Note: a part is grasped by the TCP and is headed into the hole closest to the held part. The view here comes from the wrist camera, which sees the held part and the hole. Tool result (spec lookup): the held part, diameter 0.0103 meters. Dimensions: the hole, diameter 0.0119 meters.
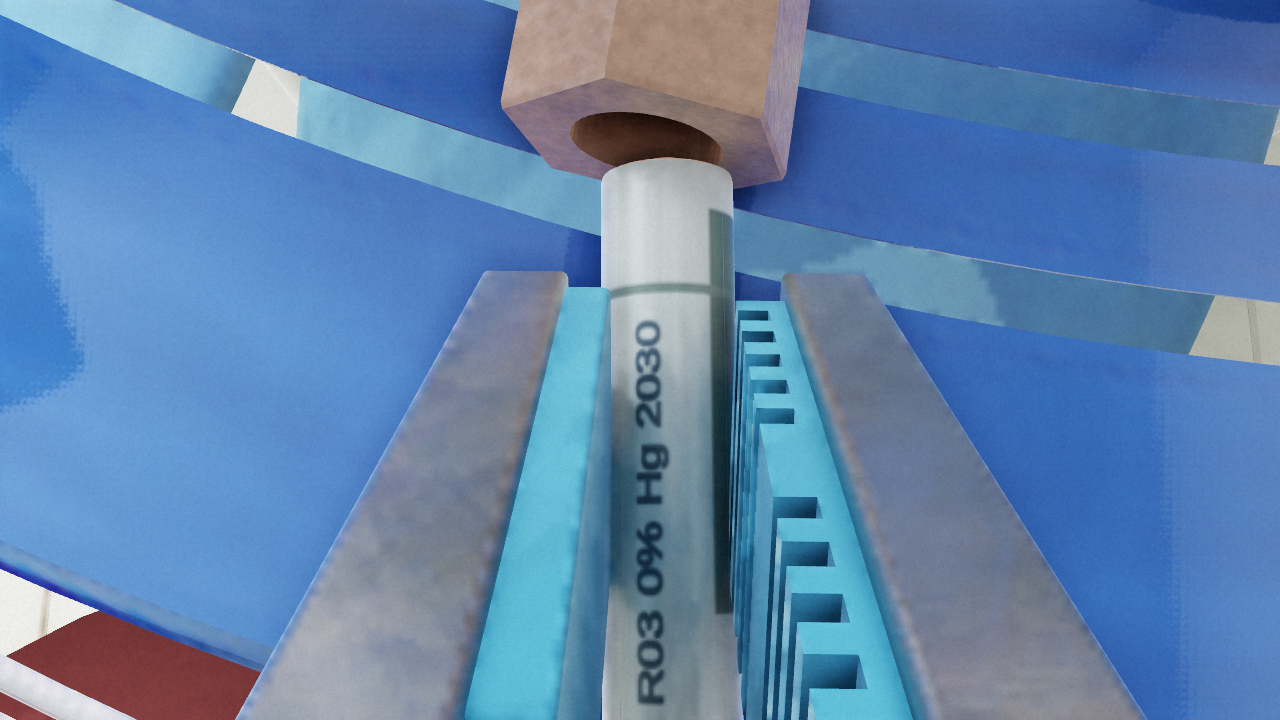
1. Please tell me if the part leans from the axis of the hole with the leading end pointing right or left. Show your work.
Leading end at (666, 163)
30 mm back along its center line: (670, 551)
If it were straight, that would be at (604, 545)
The difference has a component of 66.7 px right
At about 13.52 px/mm, that's 66.7 / 13.52 = 4.9 mm
Its rear end leans asin(4.9 / 30) = 9° that way, so its leading end points left
So: Left
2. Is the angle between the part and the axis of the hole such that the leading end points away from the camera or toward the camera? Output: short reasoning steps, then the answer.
If it were straight, the part would be seen about 69° from end-on
It's seen about 72° from end-on
Its rear end leans 72 - 69 = 3° away from the camera, so its leading end points toward the camera
So: Toward
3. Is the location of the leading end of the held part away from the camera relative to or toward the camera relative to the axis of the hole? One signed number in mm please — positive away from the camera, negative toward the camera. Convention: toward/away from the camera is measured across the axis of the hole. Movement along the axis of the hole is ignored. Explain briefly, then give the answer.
Leading end at (666, 163), hole at (646, 145)
Gap along the axis ≈ 0.5 mm
Pushed straight in, it lands at (667, 157)
Its miss has a component of 8.4 px away from the camera
Scale that way ≈ 4.83 px/mm
Offset = 8.4 / 4.83 = 1.7 mm
So: 1.7
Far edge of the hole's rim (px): (642, 172)
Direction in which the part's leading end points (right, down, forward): [-0.01, -0.99, 0.15]
